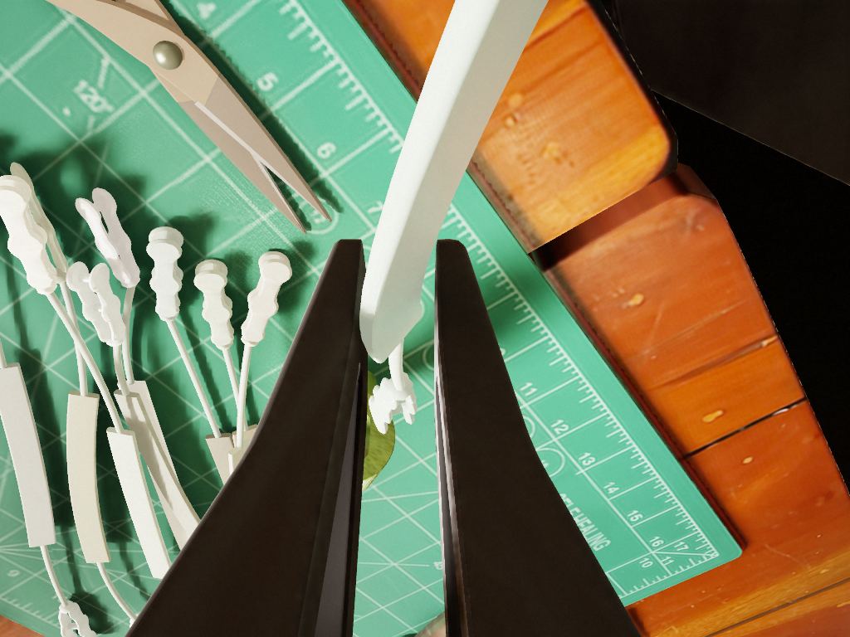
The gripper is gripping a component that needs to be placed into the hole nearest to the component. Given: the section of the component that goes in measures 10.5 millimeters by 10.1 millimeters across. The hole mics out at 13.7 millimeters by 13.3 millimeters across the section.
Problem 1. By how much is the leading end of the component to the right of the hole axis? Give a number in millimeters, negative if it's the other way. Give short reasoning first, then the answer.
Leading end at [390, 412], hole at [347, 434]
Gap along the axis ≈ 25.0 mm
Pushed straight in, it lands at [379, 431]
Its miss has a component of 31.5 px to the right
Scale that way ≈ 3.37 px/mm
Offset = 31.5 / 3.37 = 9.3 mm
Final answer: 9.3

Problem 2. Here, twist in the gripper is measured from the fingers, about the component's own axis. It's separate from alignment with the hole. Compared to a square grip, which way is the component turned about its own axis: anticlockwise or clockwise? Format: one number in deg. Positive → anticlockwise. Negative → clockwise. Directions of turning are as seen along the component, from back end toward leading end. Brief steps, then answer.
Across its leading end, its midline runs from [385, 399] to [395, 426]
Square in the fingers, that would run from [390, 398] to [390, 427]
So it's rolled about 21° anticlockwise
Final answer: 21

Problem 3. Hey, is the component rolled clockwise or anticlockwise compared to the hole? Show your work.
Across its leading end, its midline runs from [385, 399] to [395, 426]
Matched to the hole, that would run from [391, 398] to [389, 427]
So it's rolled about 23° anticlockwise
Final answer: Anticlockwise

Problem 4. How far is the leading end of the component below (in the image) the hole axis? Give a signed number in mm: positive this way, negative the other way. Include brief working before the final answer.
Leading end at [390, 412], hole at [347, 434]
Gap along the axis ≈ 25.0 mm
Pushed straight in, it lands at [379, 431]
Its miss has a component of 4.3 px toward the top of the picture
Scale that way ≈ 3.34 px/mm
Offset = 4.3 / 3.34 = 1.3 mm
Final answer: -1.3

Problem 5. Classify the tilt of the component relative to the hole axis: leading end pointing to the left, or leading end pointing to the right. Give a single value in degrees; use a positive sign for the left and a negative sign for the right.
-1

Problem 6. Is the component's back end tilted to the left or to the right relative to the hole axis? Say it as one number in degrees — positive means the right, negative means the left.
-1

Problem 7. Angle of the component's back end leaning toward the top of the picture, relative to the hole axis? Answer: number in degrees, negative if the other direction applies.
-1

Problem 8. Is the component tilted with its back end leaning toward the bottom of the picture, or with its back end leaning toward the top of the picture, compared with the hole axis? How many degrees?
1 degree down
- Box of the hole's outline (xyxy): [323, 410, 371, 459]
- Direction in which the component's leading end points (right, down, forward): [-0.15, 0.32, 0.94]
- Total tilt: 2 degrees
